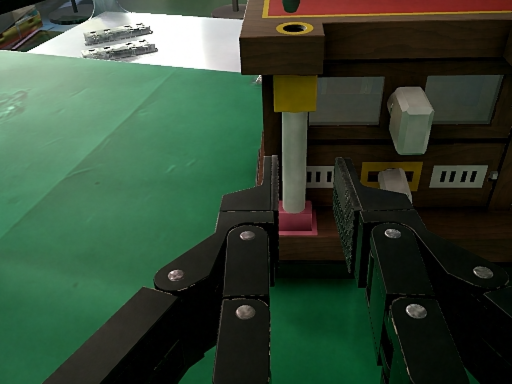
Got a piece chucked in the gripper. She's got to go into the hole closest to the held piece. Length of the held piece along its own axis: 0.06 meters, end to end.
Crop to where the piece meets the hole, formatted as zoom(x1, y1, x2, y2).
zoom(250, 0, 350, 100)
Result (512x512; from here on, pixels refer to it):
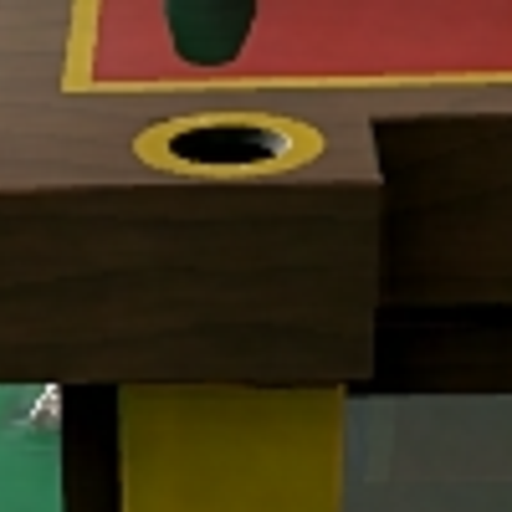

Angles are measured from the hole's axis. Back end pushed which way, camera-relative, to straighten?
Away from the camera.

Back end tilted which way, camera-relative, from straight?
Toward the camera.

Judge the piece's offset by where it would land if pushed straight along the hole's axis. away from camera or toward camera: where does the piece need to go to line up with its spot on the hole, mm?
away from camera, 5.8 mm

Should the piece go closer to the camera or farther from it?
Farther
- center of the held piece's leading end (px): (207, 56)
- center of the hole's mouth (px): (228, 144)
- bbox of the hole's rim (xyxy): [175, 126, 281, 162]
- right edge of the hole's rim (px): (282, 143)
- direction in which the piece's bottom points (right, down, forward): [-0.01, 0.73, 0.69]
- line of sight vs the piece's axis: 67°
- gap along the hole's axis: 7.6 mm
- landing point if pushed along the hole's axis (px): (207, 173)
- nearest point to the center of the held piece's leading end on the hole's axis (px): (229, 28)
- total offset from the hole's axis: 6.0 mm
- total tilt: 7°
